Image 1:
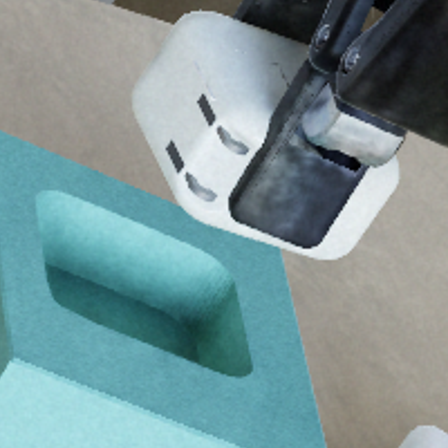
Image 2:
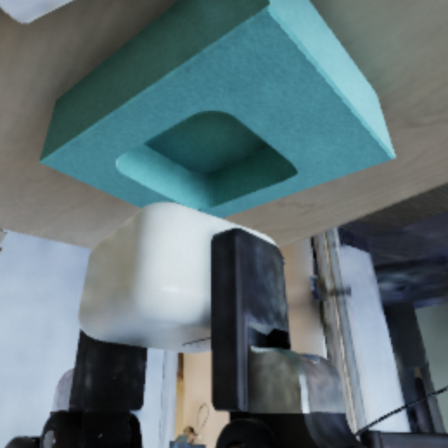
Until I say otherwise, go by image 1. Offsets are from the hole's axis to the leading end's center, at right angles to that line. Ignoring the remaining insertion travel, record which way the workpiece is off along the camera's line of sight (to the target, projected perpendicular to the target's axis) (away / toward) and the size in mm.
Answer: Away, 5.6 mm
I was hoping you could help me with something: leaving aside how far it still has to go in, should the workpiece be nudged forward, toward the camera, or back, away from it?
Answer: forward
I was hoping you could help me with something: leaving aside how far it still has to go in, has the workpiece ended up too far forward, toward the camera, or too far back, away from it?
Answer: back
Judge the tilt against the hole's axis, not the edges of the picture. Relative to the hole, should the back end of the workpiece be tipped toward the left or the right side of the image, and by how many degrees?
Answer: Toward the left side, 2 degrees
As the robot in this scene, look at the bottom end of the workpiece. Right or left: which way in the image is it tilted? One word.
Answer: left
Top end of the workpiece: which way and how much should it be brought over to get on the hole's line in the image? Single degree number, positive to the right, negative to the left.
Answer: -2°
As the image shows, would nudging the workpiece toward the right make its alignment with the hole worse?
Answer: Yes
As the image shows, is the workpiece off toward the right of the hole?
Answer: Yes
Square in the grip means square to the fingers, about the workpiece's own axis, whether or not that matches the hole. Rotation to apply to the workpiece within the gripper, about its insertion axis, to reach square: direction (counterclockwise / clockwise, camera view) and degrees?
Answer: clockwise, 14°
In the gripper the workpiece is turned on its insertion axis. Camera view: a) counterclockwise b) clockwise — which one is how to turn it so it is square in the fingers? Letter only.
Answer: b
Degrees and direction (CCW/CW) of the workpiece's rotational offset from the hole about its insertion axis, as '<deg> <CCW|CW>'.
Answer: 14 CCW
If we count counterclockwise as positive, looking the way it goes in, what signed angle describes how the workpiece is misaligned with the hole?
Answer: 14°
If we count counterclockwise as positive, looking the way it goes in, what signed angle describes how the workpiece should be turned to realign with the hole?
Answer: -14°
